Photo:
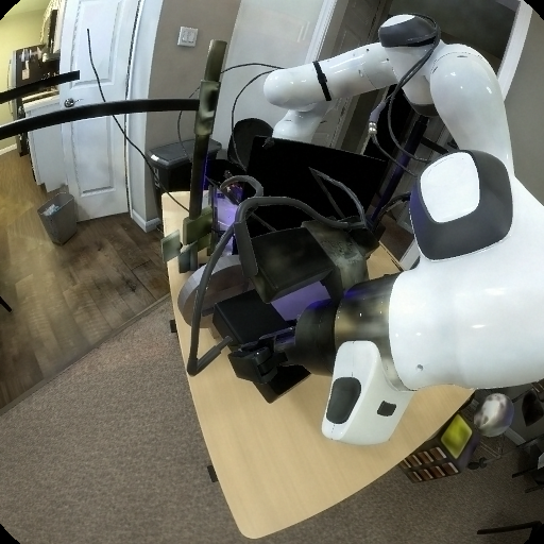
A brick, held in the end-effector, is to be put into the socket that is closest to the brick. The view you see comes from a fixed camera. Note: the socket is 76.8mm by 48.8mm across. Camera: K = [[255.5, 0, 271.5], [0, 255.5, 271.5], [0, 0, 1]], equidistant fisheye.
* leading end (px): (234, 303)
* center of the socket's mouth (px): (225, 299)
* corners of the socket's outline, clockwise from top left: (202, 297), (249, 281), (244, 301), (201, 317)
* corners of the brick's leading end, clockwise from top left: (214, 302), (257, 286), (250, 304), (211, 320)
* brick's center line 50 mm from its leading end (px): (253, 330)
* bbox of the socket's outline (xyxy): [201, 281, 249, 317]
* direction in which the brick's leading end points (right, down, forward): [-0.59, -0.68, 0.45]
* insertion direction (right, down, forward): [-0.56, -0.66, 0.50]
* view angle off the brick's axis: 64°
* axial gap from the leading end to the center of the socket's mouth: 15.7 mm
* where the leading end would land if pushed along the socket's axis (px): (229, 295)
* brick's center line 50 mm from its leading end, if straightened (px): (252, 329)
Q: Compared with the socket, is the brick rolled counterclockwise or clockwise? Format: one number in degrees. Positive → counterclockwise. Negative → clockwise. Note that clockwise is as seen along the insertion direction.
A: -3
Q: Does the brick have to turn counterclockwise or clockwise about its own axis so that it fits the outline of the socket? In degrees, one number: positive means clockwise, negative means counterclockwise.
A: -3
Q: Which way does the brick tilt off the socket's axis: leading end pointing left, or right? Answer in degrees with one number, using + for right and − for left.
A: -1
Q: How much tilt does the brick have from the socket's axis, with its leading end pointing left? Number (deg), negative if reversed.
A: 1
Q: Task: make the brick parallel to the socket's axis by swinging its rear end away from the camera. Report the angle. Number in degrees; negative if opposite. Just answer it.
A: -3
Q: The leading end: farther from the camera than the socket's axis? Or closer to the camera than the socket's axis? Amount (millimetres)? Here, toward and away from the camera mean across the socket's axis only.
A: Can't tell exactly from this view: somewhere between 11.0 mm closer and 3.0 mm farther. A closer look or another angle would help.
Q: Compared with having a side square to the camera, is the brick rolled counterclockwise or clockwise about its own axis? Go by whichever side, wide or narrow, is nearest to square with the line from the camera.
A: clockwise
